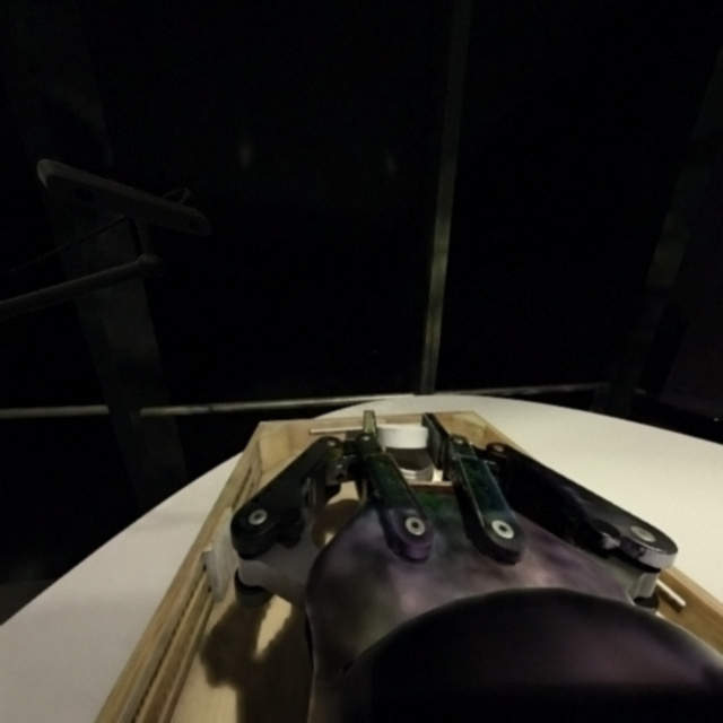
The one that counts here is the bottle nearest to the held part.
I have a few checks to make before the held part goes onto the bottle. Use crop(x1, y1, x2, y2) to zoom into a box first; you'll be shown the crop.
crop(340, 400, 480, 540)
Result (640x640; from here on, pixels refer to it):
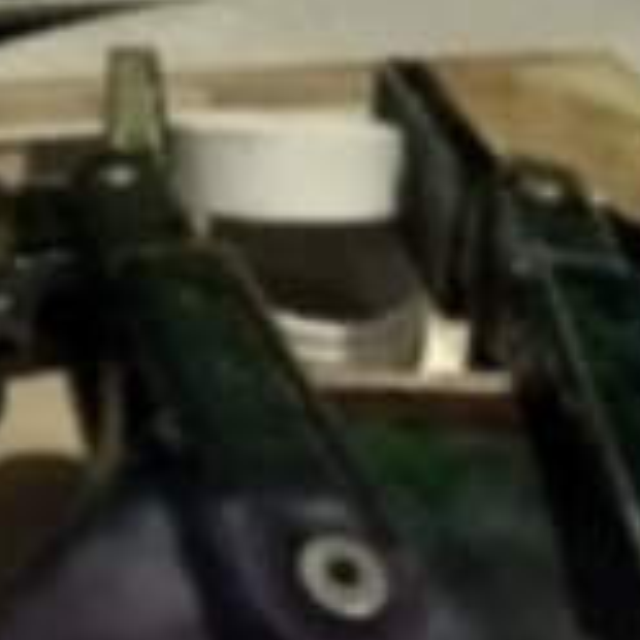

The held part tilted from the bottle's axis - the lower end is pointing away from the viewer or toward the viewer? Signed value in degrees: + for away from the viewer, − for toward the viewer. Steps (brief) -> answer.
If it were straight, the held part would be seen about 55° from end-on
It's seen about 82° from end-on
Its rear end leans 82 - 55 = 27° away from the viewer, so its lower end points toward the viewer
Answer: -27

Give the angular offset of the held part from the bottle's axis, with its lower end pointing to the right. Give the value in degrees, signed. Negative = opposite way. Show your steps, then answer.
Lower end at (270,199)
10 mm back along its center line: (270,131)
If it were straight, that would be at (275,141)
The difference has a component of 6.9 px to the left
At about 6.71 px/mm, that's 6.9 / 6.71 = 1.0 mm
Its rear end leans asin(1.0 / 10) = 6° that way, so its lower end points to the right
Answer: 6

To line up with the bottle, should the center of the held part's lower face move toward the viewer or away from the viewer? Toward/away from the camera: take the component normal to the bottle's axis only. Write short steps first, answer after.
Lower end at (270,199), bottle at (313,248)
Gap along the axis ≈ 11.2 mm
Pushed straight on, it lands at (265,260)
Its miss has a component of 20.4 px toward the viewer
Scale that way ≈ 4.21 px/mm
Offset = 20.4 / 4.21 = 4.8 mm
Answer: away
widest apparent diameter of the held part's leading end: 268 px
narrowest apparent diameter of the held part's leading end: 40 px
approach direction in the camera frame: [-0.02, 0.96, 0.27]
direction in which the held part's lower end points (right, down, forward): [-0.03, 0.98, -0.21]
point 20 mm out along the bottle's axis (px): (324,138)
